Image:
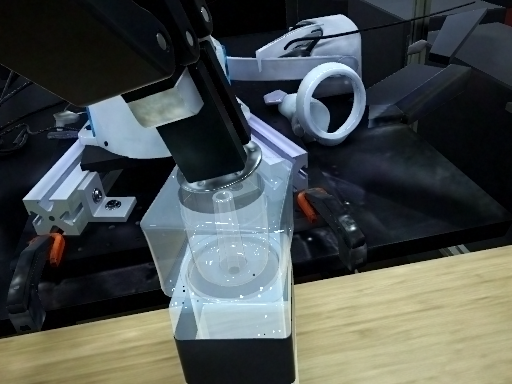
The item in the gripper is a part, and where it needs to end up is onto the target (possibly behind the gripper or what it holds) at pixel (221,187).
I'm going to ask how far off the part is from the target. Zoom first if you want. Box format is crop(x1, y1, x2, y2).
crop(100, 70, 350, 320)
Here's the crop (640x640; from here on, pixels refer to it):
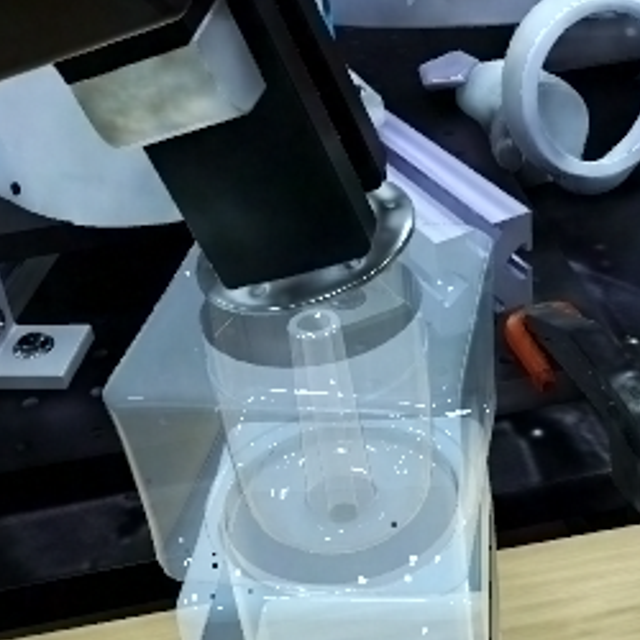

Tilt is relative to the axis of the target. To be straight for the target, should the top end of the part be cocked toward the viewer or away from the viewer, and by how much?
Away from the viewer, 3°

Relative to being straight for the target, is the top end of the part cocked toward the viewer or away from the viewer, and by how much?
Toward the viewer, 3°

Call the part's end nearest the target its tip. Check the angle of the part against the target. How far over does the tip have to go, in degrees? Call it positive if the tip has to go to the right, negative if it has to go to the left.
-10°

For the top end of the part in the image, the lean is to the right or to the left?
left

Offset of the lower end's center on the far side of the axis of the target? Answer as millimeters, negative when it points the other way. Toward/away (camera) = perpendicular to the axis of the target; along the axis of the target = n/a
4.1

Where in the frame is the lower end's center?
(305, 242)

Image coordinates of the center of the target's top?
(310, 301)

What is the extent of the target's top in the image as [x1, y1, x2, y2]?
[92, 220, 493, 409]

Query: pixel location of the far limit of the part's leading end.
(296, 187)

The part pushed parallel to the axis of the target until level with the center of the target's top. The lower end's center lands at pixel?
(312, 285)
